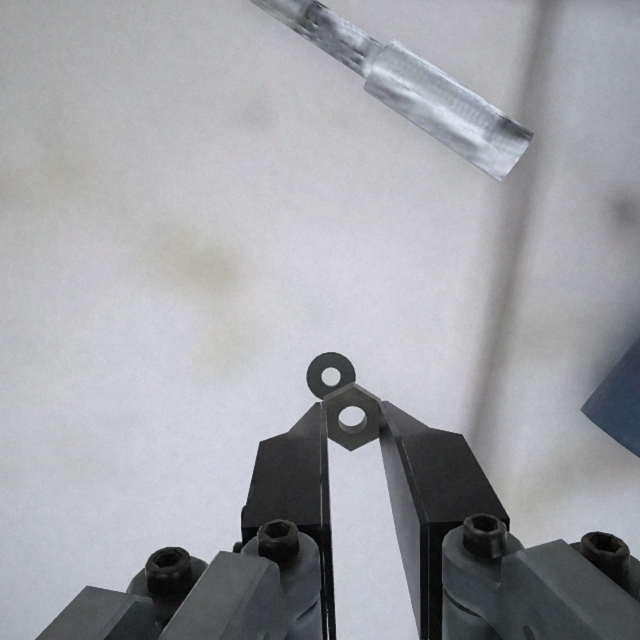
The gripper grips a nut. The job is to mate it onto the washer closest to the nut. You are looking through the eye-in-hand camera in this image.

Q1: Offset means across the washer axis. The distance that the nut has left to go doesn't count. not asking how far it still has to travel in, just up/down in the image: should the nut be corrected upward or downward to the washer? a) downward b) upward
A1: b

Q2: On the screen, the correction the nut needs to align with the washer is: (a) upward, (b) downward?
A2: (a) upward

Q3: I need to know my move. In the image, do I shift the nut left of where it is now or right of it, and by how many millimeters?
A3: Left of it, 5 mm

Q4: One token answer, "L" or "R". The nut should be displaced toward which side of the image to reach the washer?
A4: L

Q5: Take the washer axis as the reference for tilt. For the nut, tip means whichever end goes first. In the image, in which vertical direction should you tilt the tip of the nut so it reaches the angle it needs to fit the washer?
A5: Down

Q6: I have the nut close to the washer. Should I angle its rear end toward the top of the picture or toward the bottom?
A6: Top
